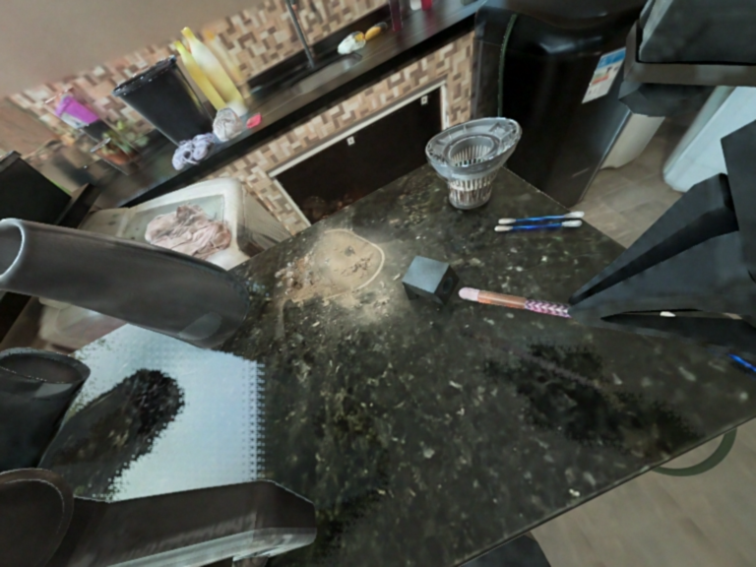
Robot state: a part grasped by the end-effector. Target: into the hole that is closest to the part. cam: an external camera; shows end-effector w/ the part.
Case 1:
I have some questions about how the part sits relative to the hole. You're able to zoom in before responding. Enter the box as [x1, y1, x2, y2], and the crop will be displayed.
[410, 250, 510, 350]
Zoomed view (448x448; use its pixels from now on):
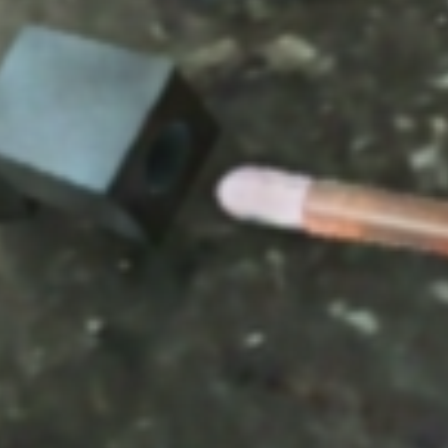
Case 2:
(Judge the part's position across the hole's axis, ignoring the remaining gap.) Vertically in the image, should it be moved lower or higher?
Higher
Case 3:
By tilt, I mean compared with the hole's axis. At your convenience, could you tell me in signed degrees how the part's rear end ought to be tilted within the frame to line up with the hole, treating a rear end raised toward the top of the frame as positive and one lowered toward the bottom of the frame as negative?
-9°
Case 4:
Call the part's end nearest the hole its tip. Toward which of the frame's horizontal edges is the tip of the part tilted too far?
Toward the bottom edge
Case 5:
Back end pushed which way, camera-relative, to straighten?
Toward the camera.
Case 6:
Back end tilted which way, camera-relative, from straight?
Away from the camera.
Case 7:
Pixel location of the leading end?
[220, 189]
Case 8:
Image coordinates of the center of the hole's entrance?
[167, 157]
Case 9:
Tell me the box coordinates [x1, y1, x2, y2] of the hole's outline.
[144, 121, 190, 193]
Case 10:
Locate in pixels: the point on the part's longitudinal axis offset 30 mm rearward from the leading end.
[401, 219]
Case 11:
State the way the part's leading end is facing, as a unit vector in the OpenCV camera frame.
[-0.77, -0.14, 0.62]
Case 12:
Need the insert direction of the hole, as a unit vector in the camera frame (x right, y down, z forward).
[-0.65, -0.28, 0.71]
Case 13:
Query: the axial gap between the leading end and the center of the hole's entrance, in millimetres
13.0 mm
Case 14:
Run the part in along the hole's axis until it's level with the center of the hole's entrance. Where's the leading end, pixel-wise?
[159, 168]
